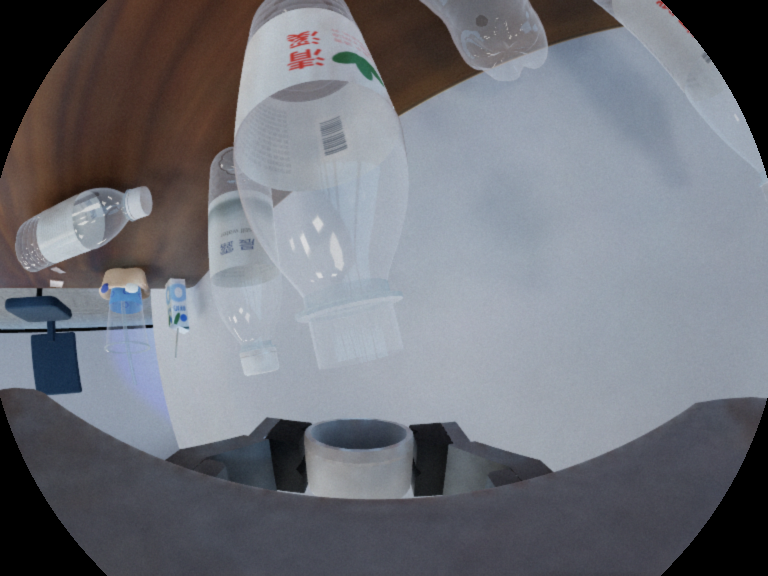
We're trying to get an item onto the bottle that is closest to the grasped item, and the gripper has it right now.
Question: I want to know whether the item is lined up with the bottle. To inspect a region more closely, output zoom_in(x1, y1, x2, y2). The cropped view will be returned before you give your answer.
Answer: zoom_in(170, 236, 510, 576)
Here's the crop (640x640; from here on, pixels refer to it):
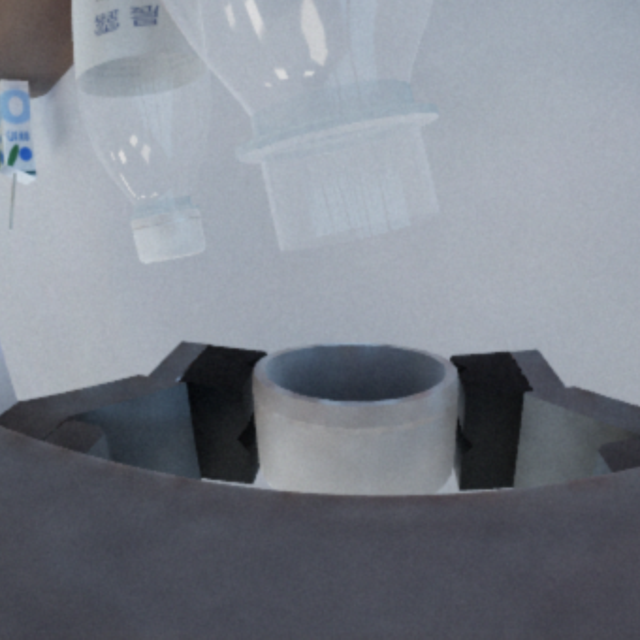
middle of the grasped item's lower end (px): (355, 368)
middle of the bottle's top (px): (339, 143)
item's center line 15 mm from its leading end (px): (356, 453)
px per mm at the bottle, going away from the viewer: 0.7
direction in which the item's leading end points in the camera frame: [0.01, -0.98, 0.20]
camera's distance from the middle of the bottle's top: 8.3 cm
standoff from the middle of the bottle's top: 3.5 cm
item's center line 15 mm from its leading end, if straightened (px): (379, 450)
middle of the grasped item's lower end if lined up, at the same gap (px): (391, 350)
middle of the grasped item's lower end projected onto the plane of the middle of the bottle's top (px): (300, 148)

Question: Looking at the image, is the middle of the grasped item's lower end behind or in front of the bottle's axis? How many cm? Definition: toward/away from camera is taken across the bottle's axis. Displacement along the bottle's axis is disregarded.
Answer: Hard to tell from this view: somewhere between 0.9 cm in front and 0.3 cm behind. A closer look or another angle would help.

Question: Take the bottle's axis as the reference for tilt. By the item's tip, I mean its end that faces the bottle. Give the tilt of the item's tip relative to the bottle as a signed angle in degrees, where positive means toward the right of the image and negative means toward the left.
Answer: +14.3°
